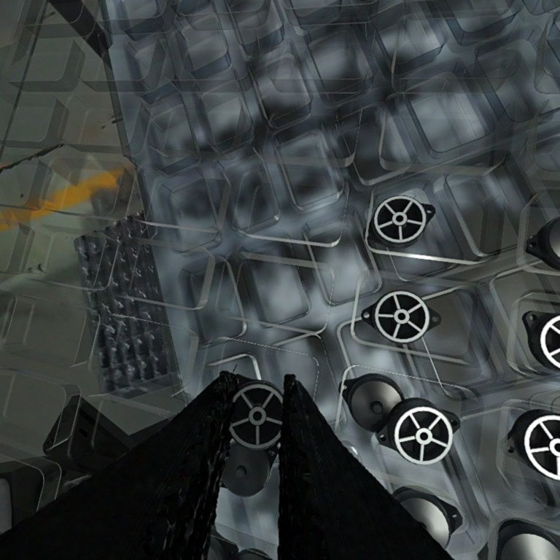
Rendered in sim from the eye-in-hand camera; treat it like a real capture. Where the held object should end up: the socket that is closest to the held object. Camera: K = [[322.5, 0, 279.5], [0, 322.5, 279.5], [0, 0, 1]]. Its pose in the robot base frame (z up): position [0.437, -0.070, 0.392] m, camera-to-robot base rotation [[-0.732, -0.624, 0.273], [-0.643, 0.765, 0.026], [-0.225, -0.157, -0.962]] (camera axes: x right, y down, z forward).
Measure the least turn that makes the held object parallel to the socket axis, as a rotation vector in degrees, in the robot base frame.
[-13, 10, 0]
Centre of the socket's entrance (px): [256, 382]
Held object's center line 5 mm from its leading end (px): [257, 414]
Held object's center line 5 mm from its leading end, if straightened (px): [252, 415]
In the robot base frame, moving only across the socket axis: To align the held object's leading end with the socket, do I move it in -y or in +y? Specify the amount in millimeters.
-y, 2.0 mm
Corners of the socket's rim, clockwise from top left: [211, 333], [321, 356], [308, 436], [196, 405]
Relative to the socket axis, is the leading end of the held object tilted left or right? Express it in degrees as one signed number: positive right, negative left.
-16
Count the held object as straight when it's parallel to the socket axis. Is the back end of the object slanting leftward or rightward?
It slants rightward.
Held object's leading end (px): [257, 411]
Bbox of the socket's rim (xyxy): [196, 333, 321, 436]
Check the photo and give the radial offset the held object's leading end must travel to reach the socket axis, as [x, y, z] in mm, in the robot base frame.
[7.9, -2.0, 0.0]
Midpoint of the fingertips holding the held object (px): [259, 392]
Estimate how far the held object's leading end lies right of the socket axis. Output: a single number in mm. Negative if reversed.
4.6
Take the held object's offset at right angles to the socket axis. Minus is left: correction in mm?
-4.6 mm
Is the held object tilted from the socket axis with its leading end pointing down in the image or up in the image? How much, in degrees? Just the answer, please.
Down, 3°
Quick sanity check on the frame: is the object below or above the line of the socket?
Below
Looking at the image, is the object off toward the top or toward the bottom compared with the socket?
It's off toward the bottom of the image.
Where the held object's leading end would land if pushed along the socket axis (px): [269, 402]
